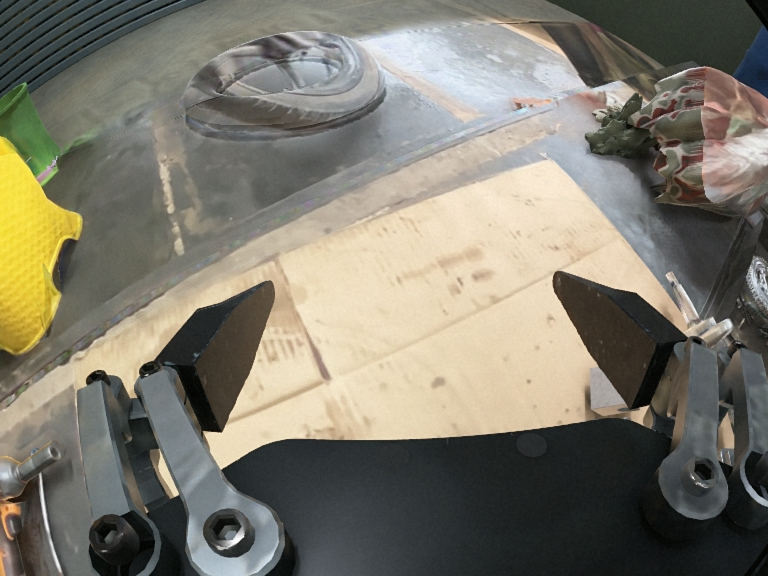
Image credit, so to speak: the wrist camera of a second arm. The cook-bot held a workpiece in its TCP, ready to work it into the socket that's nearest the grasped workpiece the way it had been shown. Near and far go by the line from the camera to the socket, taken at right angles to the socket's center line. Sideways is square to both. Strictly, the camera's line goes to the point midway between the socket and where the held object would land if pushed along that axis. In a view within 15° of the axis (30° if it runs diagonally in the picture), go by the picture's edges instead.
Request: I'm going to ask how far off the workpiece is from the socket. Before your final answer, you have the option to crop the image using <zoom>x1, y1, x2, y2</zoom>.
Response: <zoom>570, 360, 670, 460</zoom>
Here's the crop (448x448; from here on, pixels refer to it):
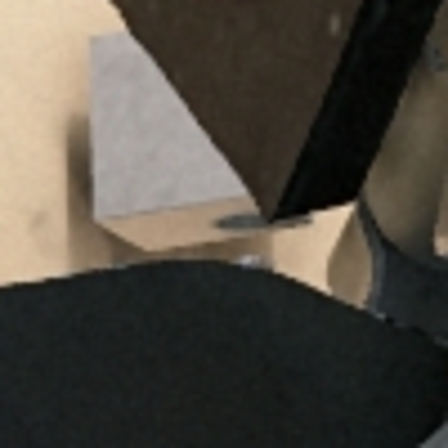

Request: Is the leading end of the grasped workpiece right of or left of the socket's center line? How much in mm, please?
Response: Right, 1.4 mm

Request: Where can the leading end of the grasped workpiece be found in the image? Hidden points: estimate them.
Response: [255, 260]

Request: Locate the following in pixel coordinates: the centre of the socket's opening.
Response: [247, 222]

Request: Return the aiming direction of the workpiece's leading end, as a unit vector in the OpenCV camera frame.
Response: [0.18, -0.85, 0.50]

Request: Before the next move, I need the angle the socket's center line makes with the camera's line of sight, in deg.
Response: 78°

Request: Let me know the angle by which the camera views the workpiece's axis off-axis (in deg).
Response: 78°

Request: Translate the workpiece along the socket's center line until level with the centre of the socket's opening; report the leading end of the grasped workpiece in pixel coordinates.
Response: [253, 222]
